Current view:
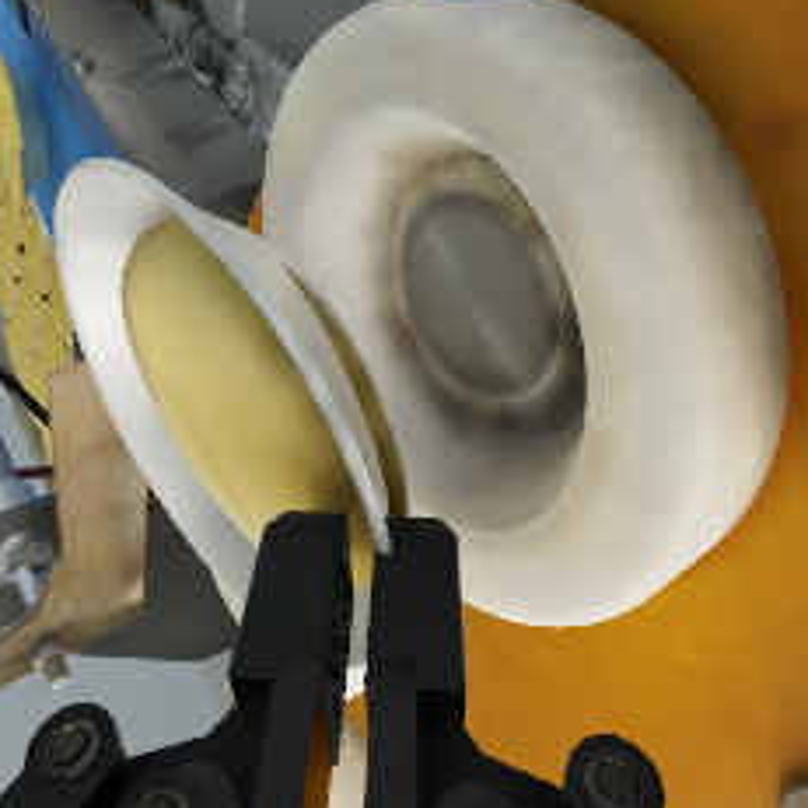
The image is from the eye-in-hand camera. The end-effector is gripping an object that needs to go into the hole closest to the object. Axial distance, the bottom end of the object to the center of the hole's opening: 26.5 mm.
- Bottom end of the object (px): (278, 372)
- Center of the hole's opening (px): (414, 325)
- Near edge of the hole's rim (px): (565, 274)
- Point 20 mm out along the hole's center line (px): (312, 359)
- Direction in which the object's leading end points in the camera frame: [0.72, -0.40, 0.57]
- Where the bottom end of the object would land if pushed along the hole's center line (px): (417, 326)
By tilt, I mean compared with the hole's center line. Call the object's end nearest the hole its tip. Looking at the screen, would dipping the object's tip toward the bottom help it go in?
Yes
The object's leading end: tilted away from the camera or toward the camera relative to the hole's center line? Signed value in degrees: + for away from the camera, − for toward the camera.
+1.3
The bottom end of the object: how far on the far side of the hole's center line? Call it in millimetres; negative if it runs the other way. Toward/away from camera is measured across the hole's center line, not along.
-0.8
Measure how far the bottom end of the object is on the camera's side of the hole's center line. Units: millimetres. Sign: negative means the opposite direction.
+0.8
